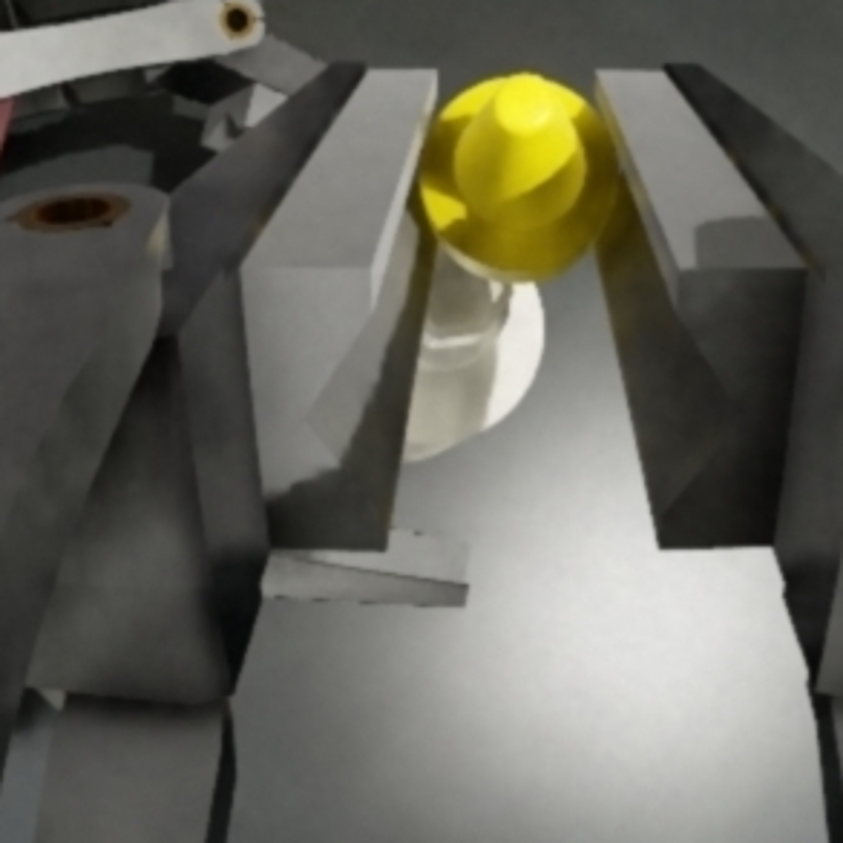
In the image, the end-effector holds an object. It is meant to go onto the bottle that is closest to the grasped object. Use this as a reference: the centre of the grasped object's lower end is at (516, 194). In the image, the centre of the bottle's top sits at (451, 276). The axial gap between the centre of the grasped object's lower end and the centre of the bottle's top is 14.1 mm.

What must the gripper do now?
Swing the object's rear end 8 deg to the right and 3 deg toward the top of the picture, pivoting on its leading end. Shift the object 5.6 mm to the left and 6.6 mm toward the bottom of the picture. Then push it straight on.
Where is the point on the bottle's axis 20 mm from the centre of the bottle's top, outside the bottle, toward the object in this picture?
(471, 238)
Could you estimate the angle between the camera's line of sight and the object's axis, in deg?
12 deg
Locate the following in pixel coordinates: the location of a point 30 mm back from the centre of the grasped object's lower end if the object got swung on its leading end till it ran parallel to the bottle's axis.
(574, 99)
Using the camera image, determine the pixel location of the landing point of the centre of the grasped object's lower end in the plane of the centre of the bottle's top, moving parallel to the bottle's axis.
(498, 225)
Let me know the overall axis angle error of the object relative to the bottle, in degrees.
9 deg
